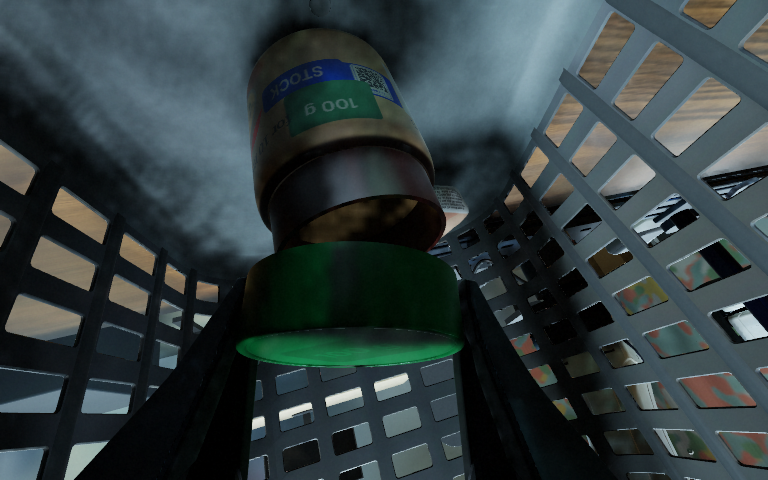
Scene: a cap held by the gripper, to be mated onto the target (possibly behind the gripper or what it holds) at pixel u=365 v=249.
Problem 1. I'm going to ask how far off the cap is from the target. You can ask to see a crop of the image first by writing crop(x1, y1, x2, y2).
crop(80, 60, 500, 480)
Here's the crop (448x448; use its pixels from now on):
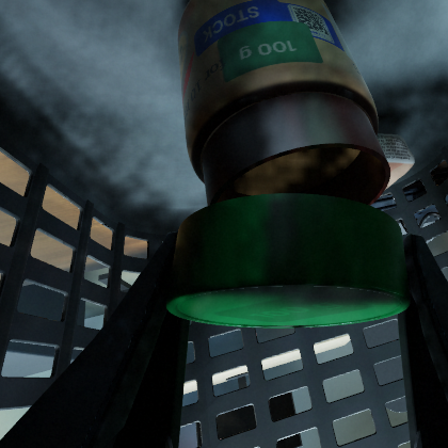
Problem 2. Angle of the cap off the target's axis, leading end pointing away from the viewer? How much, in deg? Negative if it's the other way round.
1
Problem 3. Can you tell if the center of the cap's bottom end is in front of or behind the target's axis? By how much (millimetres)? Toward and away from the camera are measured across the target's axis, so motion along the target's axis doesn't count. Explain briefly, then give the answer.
Leading end at (293, 244), target at (304, 202)
Gap along the axis ≈ 11.8 mm
Pushed straight on, it lands at (285, 211)
Its miss has a component of 4.1 px away from the viewer
Scale that way ≈ 1.37 px/mm
Offset = 4.1 / 1.37 = 3.0 mm
Final answer: 3.0 mm behind
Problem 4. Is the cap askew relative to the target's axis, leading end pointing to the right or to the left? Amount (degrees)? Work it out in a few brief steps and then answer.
Leading end at (293, 244)
20 mm back along its center line: (292, 310)
If it were straight, that would be at (309, 308)
The difference has a component of 17.1 px to the left
At about 3.54 px/mm, that's 17.1 / 3.54 = 4.8 mm
Its rear end leans asin(4.8 / 20) = 14° that way, so its leading end points to the right
Final answer: 14° right
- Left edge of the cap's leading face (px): (187, 248)
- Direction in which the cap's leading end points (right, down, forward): [-0.03, -0.87, 0.48]
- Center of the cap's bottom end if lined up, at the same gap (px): (313, 235)
